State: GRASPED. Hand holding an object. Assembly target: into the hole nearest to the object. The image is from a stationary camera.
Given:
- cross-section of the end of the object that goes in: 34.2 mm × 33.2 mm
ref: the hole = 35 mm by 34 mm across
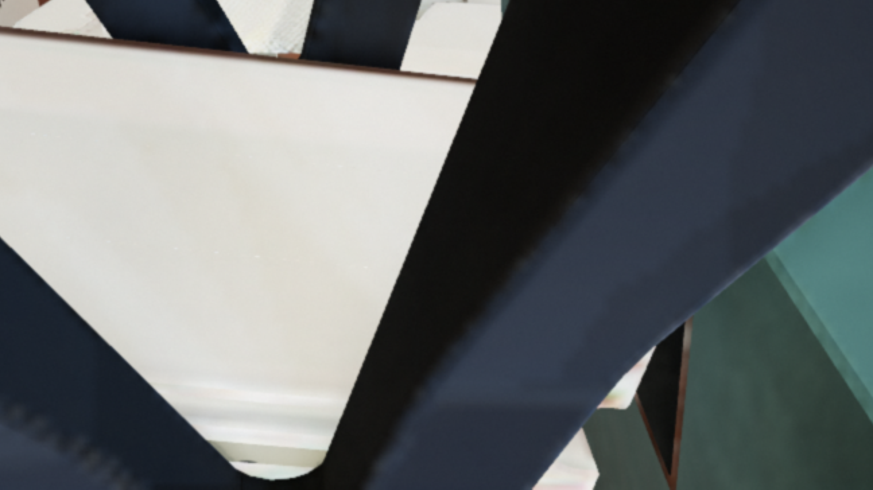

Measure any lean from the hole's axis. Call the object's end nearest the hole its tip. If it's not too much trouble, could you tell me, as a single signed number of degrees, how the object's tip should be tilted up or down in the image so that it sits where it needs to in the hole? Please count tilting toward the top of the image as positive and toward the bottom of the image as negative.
+10°
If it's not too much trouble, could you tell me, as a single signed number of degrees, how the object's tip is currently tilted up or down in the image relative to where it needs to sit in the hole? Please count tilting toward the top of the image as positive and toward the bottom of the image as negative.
-10°
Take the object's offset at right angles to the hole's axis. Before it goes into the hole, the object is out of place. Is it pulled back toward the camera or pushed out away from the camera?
Pulled back
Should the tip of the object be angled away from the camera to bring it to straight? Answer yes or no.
no
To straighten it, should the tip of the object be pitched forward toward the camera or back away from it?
The tip should be pitched forward toward the camera.
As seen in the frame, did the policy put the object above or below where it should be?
Below
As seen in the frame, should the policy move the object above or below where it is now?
Above
